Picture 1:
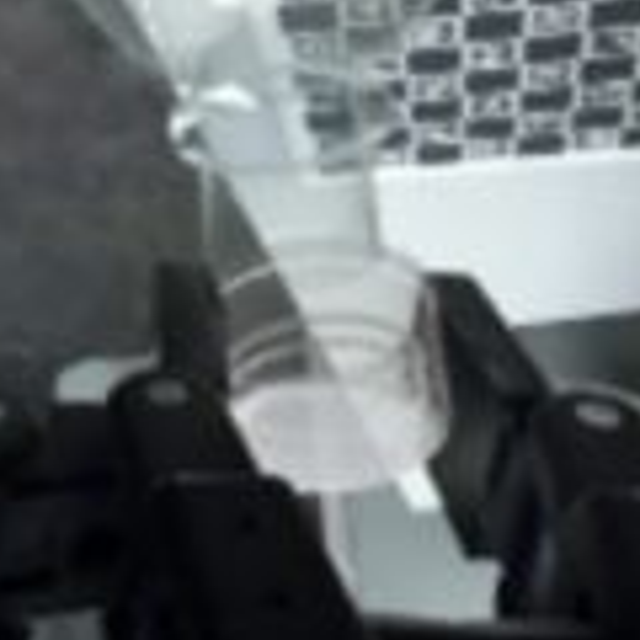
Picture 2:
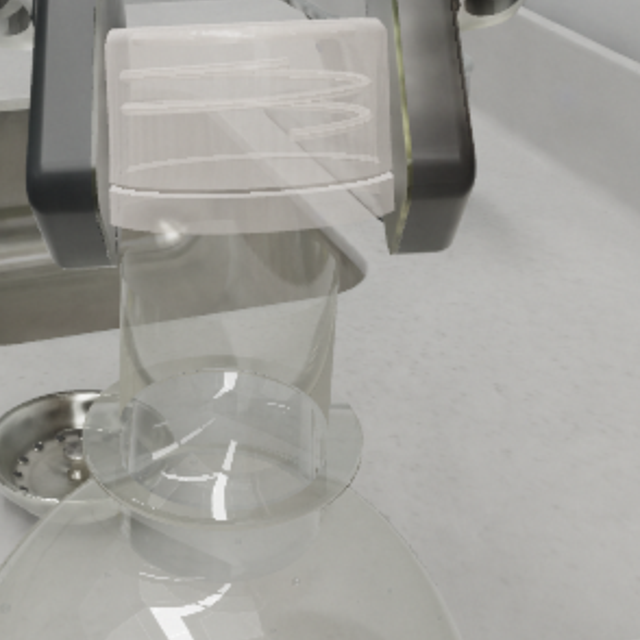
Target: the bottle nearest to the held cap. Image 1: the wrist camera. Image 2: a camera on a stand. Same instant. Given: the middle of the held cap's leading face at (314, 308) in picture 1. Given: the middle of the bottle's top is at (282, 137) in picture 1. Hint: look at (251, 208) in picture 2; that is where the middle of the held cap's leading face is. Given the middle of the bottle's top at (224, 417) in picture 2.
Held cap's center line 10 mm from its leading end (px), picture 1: (319, 373)
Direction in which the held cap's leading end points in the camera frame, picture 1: [0.03, -0.80, 0.60]
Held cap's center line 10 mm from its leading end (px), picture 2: (247, 114)
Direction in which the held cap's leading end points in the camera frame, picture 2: [0.04, 1.00, 0.05]
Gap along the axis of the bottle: 25.2 mm
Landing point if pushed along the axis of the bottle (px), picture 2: (241, 414)
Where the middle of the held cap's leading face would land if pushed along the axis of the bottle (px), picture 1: (297, 135)
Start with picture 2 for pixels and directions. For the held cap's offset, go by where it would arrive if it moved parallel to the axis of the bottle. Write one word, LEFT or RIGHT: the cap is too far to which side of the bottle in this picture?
RIGHT
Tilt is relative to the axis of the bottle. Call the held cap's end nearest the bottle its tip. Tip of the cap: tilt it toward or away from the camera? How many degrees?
Away, 16°
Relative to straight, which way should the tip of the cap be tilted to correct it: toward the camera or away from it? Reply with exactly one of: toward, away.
away
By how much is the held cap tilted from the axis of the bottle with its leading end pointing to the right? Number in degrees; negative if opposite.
5
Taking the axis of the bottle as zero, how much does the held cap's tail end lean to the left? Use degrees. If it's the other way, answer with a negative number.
5
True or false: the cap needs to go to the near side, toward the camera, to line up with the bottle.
True
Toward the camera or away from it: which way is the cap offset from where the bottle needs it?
Away
